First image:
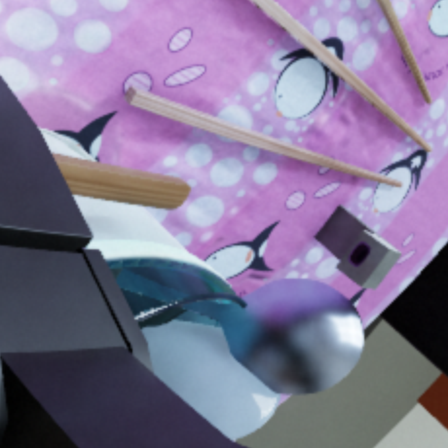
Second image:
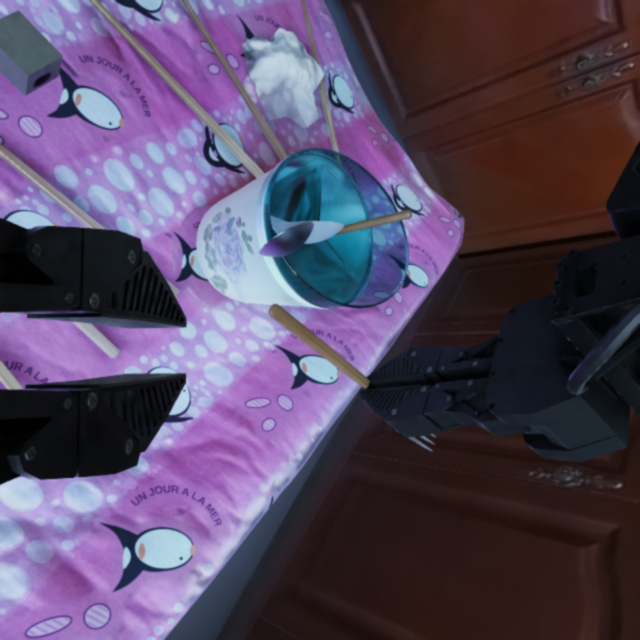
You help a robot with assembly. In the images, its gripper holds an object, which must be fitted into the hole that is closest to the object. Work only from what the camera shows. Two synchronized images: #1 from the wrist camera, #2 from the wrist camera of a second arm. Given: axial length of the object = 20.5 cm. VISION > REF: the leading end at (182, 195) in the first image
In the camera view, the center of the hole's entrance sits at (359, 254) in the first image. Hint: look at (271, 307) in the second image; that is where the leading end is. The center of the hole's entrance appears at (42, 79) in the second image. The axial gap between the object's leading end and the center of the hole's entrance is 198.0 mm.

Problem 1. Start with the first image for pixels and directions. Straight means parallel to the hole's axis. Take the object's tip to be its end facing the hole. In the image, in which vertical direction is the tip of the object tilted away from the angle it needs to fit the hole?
Up

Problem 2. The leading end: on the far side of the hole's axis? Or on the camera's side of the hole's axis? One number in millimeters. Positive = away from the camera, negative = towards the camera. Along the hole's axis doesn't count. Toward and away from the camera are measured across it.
-2

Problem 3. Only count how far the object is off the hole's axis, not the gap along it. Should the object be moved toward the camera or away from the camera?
away from the camera

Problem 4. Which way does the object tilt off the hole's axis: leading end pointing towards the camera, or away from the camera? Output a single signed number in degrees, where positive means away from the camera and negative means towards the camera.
-4.8

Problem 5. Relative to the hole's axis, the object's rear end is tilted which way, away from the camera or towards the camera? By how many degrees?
Away, 4.8°
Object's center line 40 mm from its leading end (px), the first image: (91, 178)
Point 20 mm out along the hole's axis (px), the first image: (348, 251)
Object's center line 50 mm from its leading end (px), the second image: (318, 346)
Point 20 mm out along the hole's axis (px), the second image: (70, 107)
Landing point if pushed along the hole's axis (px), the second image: (41, 78)
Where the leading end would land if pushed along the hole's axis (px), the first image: (363, 254)
